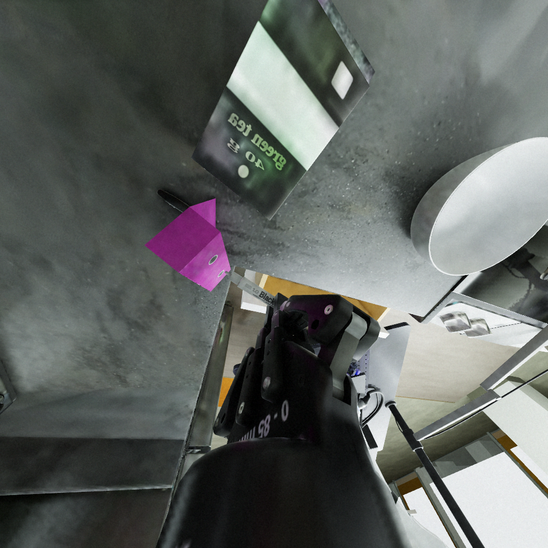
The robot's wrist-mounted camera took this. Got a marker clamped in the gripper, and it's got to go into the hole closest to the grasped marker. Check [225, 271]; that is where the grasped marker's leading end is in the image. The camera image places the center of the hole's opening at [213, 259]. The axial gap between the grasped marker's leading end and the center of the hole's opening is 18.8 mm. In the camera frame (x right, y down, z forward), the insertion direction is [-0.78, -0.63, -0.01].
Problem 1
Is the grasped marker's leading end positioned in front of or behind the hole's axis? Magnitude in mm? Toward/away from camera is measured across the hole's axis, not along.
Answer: Hard to tell from this view: somewhere between 19.0 mm in front and 5.0 mm in front. I'd look again from closer, or from another side.
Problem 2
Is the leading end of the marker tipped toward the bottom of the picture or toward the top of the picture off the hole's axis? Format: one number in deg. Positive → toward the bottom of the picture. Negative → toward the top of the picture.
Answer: 6.6
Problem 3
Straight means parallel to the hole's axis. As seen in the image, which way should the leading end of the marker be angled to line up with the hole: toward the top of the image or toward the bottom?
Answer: top
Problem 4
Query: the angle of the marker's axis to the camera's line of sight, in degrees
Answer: 86.5°
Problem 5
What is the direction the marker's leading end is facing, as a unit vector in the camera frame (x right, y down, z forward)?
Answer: [-0.82, -0.55, -0.19]
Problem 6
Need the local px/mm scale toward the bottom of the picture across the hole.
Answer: 1.0
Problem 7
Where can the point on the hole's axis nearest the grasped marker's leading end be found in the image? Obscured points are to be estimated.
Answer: [227, 271]
